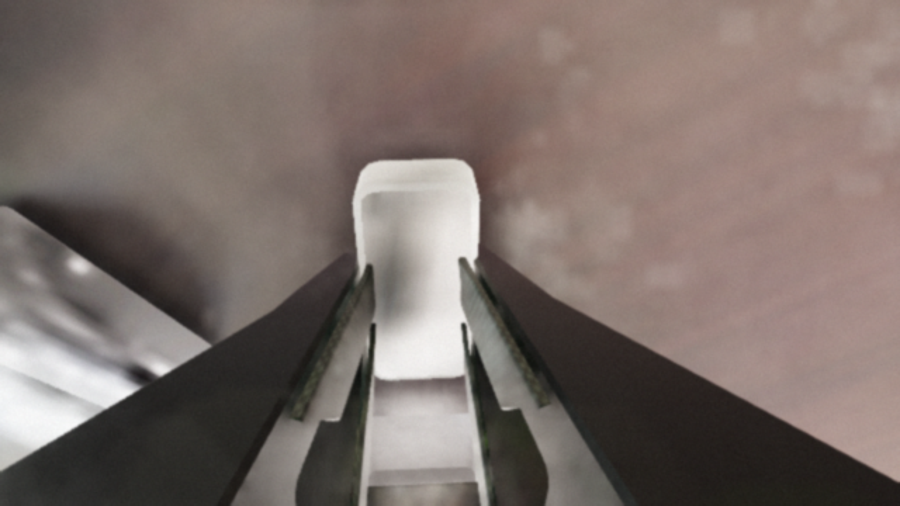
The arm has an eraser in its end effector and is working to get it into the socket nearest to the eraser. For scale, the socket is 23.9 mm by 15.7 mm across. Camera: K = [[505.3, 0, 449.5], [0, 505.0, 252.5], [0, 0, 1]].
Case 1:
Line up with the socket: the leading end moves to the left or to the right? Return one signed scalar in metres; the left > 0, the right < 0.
-0.0001
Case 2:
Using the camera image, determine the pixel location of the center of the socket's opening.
[422, 447]
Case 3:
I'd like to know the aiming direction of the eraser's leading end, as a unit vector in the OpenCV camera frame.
[0.00, 0.88, 0.48]
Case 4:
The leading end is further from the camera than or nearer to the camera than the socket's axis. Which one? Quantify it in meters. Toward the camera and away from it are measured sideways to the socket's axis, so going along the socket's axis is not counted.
Further, 0.0153 m
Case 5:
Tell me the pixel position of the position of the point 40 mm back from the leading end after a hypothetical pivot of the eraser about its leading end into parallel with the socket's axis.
[420, 188]
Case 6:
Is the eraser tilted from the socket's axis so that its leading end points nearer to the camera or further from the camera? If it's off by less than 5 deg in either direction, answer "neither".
neither
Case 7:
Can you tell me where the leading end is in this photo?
[421, 360]
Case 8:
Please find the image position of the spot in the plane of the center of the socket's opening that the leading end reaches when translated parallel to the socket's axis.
[421, 388]
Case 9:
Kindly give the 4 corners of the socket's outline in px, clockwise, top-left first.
[364, 416], [478, 413], [488, 481], [356, 486]
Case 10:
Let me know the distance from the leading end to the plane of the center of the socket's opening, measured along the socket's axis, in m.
0.0083 m
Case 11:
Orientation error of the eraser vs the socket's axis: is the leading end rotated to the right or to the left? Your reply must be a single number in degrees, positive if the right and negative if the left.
1.4
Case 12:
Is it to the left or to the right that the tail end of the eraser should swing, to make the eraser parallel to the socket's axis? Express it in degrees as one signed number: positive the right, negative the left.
1.4
